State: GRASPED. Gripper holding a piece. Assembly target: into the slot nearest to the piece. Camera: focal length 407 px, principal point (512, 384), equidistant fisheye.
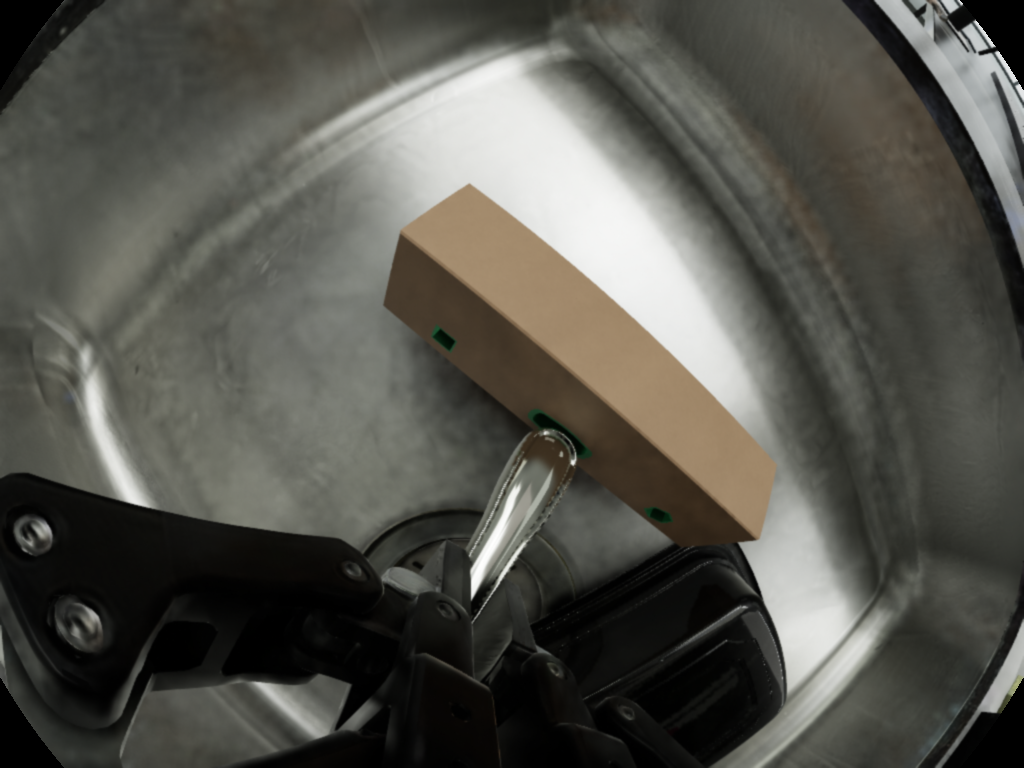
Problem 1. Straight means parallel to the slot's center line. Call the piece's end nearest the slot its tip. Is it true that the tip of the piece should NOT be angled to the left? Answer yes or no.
yes
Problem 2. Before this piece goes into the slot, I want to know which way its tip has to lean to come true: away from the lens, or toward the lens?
Toward the lens
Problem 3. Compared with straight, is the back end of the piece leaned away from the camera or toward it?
Toward the camera
